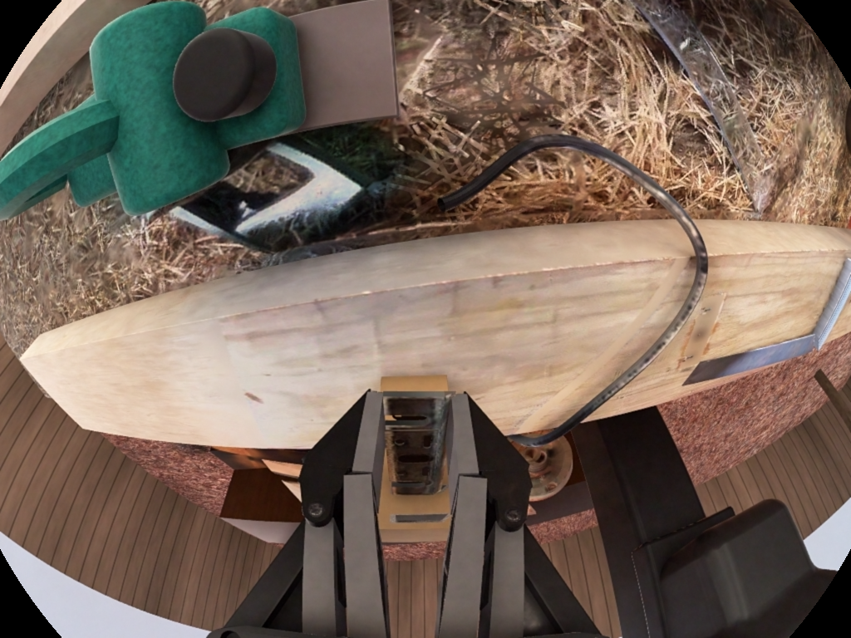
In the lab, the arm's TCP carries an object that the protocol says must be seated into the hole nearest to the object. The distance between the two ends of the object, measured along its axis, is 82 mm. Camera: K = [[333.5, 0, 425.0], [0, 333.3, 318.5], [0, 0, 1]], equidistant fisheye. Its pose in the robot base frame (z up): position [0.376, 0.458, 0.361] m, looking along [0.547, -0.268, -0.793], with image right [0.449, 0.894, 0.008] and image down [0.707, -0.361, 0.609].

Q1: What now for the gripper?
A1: Swing the object's rear end 3 degrees left and 3 degrees toward the camera, pivoting on its leading end. Shift the object 2.6 mm right and 2.6 mm away from the camera. Then push it straight in.
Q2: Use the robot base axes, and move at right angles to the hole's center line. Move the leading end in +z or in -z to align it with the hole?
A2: -z
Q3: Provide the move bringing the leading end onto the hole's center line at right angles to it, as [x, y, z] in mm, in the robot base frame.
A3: [1.0, 2.1, -2.8]
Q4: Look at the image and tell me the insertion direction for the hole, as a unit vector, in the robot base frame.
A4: [0.90, -0.43, 0.00]
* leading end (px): (416, 493)
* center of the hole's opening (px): (421, 489)
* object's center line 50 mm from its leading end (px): (418, 442)
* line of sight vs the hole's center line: 23 degrees
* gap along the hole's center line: 1.3 mm
